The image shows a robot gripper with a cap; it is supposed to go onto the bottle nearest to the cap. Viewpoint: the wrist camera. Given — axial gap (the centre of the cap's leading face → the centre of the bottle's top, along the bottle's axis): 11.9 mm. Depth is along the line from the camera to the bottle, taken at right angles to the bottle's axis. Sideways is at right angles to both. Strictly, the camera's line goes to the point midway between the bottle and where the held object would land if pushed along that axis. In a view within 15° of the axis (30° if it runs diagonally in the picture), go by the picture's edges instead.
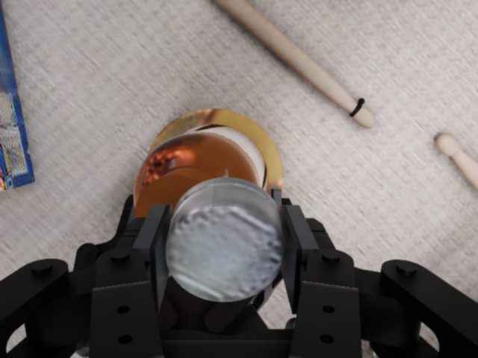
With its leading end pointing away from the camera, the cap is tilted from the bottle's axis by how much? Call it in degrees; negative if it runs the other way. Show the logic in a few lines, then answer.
Leading end at (226, 226)
10 mm back along its center line: (226, 241)
If it were straight, that would be at (223, 233)
The difference has a component of 6.1 px further from the camera
At about 2.78 px/mm, that's 6.1 / 2.78 = 2.2 mm
Its back end leans asin(2.2 / 10) = 13° that way, so its leading end points nearer to the camera
Final answer: -13
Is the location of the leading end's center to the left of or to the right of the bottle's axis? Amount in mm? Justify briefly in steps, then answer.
Leading end at (226, 226), bottle at (176, 216)
Gap along the axis ≈ 11.9 mm
Pushed straight on, it lands at (228, 219)
Its miss has a component of 46.0 px to the right
Scale that way ≈ 2.5 px/mm
Offset = 46.0 / 2.5 = 18.4 mm
Final answer: right, 18.4 mm
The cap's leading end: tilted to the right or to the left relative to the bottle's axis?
left
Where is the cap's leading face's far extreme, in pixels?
(199, 265)
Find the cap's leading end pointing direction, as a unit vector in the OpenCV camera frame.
[-0.03, -0.43, 0.90]
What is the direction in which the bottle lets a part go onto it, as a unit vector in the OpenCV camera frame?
[0.05, -0.14, 0.99]
